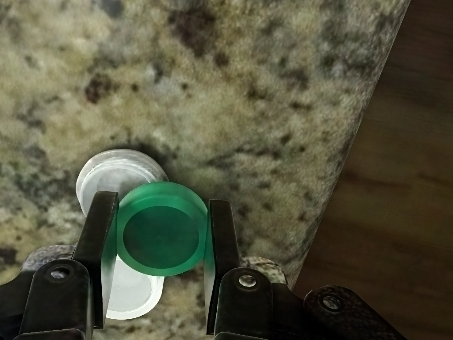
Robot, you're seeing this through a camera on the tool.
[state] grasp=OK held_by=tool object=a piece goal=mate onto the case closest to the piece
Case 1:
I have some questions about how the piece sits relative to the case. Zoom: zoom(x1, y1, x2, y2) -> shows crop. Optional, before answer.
zoom(50, 100, 290, 340)
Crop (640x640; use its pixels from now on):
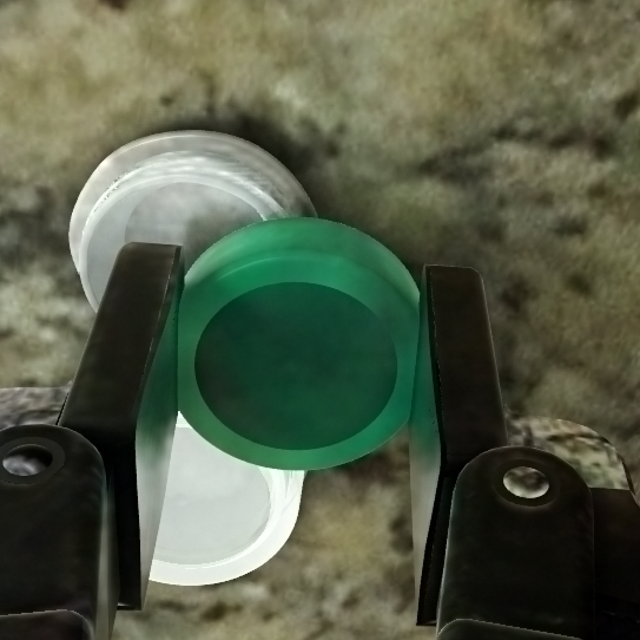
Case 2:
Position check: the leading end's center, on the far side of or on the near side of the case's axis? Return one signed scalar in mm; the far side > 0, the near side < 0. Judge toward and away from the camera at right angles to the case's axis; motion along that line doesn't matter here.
2.5
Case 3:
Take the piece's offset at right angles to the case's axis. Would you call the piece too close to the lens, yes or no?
No
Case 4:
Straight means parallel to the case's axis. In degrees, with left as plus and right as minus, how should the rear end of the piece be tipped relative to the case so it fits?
+3°
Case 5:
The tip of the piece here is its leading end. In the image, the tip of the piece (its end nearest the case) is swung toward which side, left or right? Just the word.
left
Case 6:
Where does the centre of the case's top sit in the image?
(189,273)
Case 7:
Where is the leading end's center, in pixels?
(300,326)
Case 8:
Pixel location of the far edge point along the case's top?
(167,362)
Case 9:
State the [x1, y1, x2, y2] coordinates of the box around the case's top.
[76, 174, 299, 365]
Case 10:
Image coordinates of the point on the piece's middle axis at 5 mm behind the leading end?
(298,349)
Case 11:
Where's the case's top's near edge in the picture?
(212,177)
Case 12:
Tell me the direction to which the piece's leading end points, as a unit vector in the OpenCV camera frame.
[-0.07, -0.44, 0.89]
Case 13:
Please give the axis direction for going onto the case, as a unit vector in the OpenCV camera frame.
[-0.02, -0.44, 0.90]
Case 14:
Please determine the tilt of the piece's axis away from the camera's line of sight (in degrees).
33°
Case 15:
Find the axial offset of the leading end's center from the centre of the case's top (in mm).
1.7 mm
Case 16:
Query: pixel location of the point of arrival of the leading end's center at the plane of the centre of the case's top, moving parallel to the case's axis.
(301,319)
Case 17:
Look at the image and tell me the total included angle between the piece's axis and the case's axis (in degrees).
3°
